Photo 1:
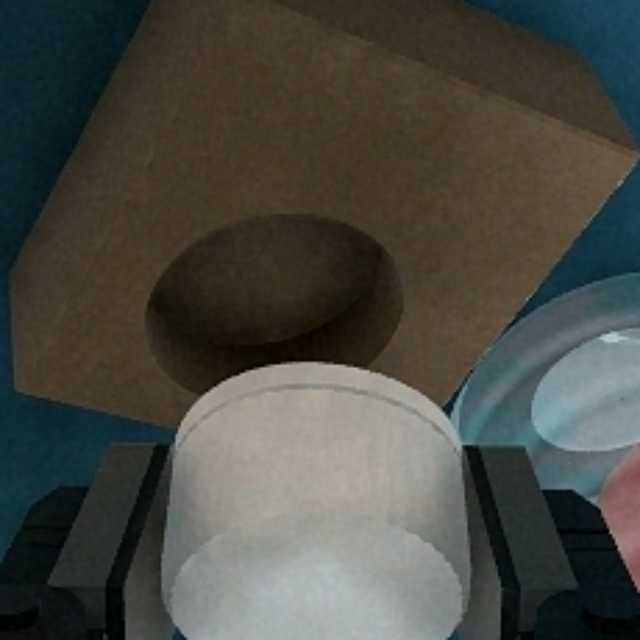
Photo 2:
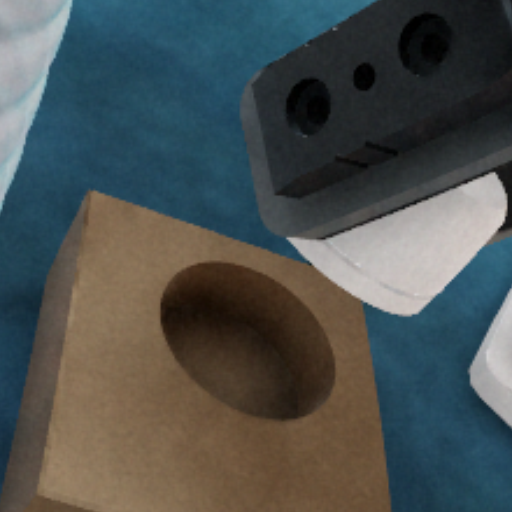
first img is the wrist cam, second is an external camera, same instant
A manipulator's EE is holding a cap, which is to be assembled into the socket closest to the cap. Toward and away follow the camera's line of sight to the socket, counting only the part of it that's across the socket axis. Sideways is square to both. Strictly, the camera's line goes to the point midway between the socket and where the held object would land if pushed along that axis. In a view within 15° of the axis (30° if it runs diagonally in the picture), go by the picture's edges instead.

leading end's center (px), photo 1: (318, 456)
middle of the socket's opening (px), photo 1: (277, 314)
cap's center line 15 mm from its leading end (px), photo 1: (317, 562)
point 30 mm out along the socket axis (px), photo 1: (321, 492)
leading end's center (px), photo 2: (340, 235)
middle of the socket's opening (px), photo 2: (251, 336)
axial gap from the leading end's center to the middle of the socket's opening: 26.6 mm
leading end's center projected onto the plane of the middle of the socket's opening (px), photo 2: (255, 347)
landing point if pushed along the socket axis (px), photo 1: (279, 301)
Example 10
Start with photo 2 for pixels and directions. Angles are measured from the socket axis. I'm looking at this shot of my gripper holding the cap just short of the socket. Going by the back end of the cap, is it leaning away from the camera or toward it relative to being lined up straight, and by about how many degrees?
Away from the camera, 9°
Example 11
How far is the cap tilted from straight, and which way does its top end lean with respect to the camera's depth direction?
9 degrees, top end away from the camera
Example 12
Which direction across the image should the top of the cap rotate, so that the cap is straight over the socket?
Left
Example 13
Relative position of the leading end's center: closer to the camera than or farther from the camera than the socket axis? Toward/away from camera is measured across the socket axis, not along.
closer
